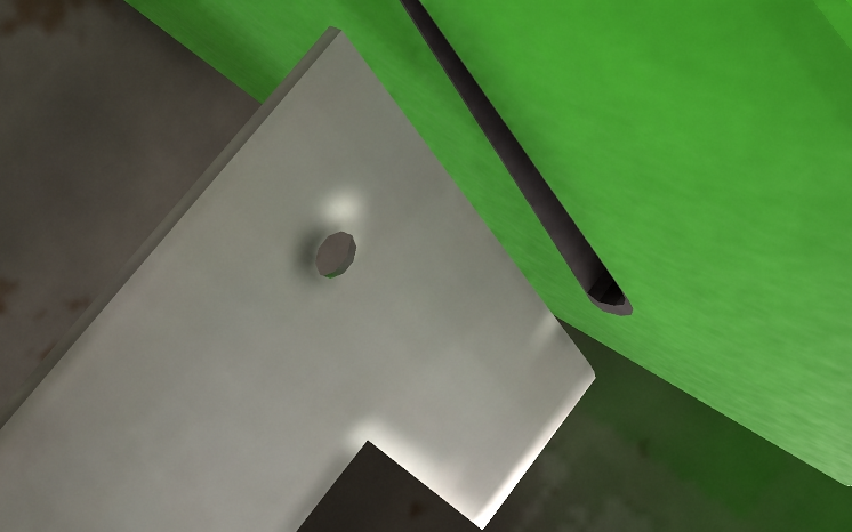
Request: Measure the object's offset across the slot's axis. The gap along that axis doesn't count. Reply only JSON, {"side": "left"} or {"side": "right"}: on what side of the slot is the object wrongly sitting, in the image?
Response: {"side": "right"}
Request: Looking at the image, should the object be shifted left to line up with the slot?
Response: Yes
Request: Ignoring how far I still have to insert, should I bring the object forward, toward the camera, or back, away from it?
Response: I should bring it back.
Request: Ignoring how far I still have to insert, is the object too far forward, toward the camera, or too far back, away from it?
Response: It's too far forward.
